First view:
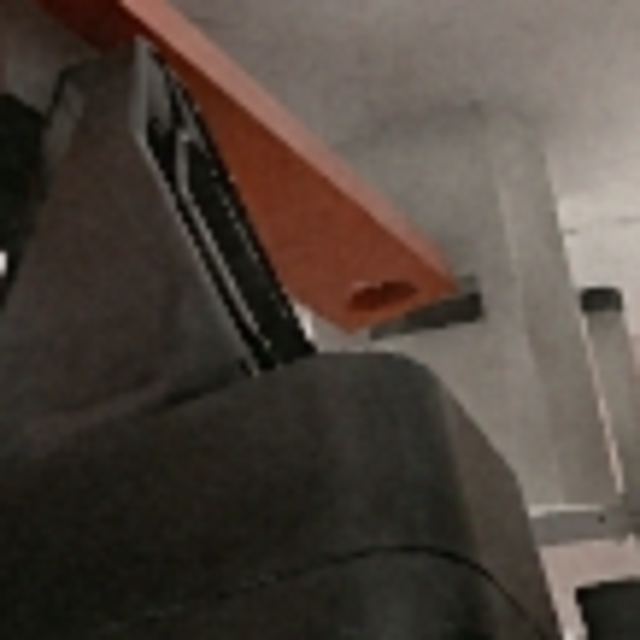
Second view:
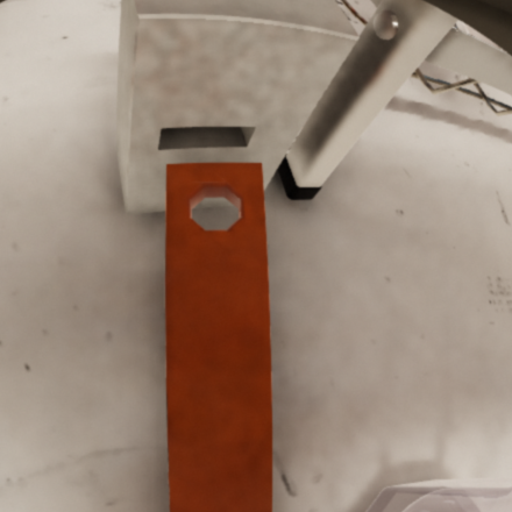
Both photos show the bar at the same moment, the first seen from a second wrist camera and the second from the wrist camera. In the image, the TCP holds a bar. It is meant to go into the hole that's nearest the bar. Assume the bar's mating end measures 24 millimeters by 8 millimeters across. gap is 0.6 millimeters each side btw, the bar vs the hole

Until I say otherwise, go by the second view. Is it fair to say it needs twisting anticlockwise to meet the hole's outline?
No

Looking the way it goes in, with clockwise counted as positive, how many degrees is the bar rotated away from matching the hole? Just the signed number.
-12

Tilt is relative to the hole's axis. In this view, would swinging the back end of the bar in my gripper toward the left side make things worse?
Yes

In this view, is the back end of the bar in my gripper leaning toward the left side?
Yes

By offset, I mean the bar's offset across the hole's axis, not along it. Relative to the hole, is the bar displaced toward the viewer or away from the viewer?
Away from the viewer

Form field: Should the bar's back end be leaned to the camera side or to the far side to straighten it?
The back end should be leaned 3° to the camera side.

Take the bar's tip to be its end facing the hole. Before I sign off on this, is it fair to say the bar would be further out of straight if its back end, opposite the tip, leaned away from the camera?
Yes

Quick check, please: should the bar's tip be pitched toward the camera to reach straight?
No
